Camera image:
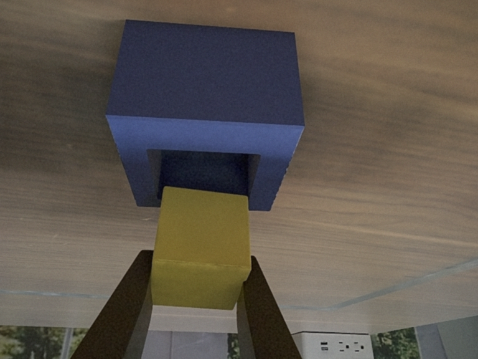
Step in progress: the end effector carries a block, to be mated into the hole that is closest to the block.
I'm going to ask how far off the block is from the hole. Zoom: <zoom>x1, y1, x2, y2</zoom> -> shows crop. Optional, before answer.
<zoom>100, 60, 340, 300</zoom>
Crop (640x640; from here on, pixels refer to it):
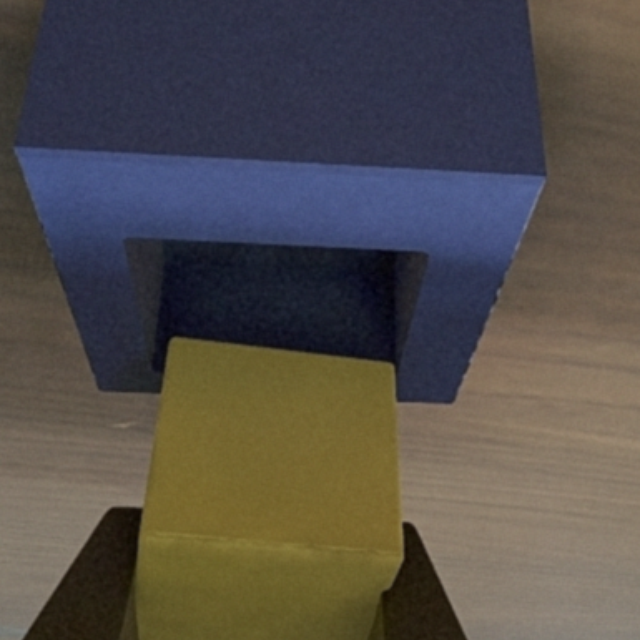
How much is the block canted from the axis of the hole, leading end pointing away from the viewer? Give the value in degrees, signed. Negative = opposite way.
14
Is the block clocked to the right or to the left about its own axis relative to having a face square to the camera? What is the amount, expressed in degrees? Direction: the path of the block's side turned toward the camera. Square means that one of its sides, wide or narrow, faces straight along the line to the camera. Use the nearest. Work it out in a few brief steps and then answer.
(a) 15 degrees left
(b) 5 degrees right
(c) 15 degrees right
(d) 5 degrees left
Across its leading end, its midline runs from x=164, y=404 to x=372, y=426
Square to the camera, that would run from x=163, y=410 to x=374, y=420
So it's rolled about 5° to the right
Answer: b
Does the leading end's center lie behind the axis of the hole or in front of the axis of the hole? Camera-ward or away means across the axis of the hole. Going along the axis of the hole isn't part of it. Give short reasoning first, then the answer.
Leading end at x=270, y=415, hole at x=276, y=318
Gap along the axis ≈ 3.4 mm
Pushed straight in, it lands at x=271, y=389
Its miss has a component of 70.3 px away from the viewer
Scale that way ≈ 4.03 px/mm
Offset = 70.3 / 4.03 = 17.4 mm
Answer: behind
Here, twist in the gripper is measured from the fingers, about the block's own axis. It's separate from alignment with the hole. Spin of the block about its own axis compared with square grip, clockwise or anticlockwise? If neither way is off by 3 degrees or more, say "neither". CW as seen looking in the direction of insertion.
clockwise
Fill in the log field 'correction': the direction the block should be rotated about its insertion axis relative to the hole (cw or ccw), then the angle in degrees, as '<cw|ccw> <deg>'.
ccw 7
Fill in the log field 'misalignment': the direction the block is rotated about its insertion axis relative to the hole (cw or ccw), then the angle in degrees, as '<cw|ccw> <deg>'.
cw 7
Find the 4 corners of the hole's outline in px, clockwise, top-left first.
x=121, y=236, x=430, y=251, x=395, y=381, x=152, y=372
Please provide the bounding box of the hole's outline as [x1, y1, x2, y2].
[121, 236, 430, 381]
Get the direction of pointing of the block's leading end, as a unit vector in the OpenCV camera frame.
[-0.02, -0.73, 0.69]
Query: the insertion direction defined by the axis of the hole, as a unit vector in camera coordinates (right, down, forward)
[0.00, -0.88, 0.48]
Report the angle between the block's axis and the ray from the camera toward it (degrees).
52 degrees
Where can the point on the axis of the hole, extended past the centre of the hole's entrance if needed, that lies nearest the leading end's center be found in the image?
x=275, y=348
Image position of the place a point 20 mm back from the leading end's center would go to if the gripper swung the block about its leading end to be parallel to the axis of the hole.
x=261, y=587
